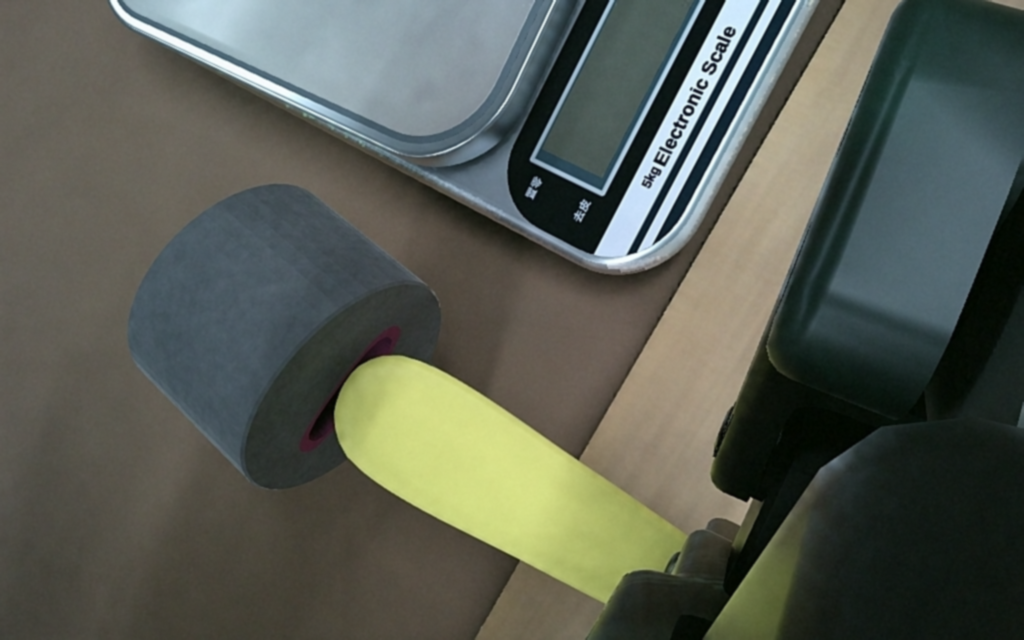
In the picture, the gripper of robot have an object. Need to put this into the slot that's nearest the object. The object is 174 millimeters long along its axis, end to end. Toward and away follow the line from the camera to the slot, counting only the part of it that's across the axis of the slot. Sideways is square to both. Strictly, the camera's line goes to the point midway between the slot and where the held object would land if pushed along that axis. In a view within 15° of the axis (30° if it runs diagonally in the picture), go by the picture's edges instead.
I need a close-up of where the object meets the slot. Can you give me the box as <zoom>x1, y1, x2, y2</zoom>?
<zoom>170, 170, 640, 640</zoom>
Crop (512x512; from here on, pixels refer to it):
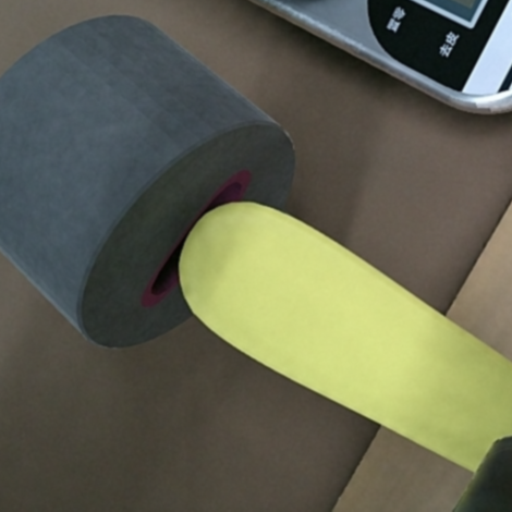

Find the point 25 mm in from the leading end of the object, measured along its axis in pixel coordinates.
(302, 305)

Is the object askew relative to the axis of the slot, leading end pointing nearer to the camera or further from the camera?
Further

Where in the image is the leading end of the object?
(189, 236)

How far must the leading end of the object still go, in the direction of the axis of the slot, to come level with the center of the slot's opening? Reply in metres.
0.003 m

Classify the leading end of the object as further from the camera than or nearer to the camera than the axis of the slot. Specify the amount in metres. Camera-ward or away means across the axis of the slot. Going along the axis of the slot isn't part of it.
0.009 m nearer

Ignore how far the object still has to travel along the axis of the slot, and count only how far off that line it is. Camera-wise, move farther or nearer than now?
Farther
